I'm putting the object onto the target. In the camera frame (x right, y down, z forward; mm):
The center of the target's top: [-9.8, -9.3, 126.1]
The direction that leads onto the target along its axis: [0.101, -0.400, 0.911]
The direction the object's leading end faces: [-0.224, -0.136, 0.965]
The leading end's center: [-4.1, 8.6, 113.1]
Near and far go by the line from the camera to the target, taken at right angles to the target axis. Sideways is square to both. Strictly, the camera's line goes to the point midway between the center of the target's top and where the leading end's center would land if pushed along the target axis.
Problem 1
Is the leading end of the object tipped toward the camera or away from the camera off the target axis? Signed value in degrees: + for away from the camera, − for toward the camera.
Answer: 22
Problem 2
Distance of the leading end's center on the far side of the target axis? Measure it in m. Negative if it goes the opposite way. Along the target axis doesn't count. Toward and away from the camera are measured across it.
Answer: 0.0078
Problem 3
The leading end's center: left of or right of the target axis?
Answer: Right
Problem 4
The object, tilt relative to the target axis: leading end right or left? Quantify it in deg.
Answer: Left, 12°
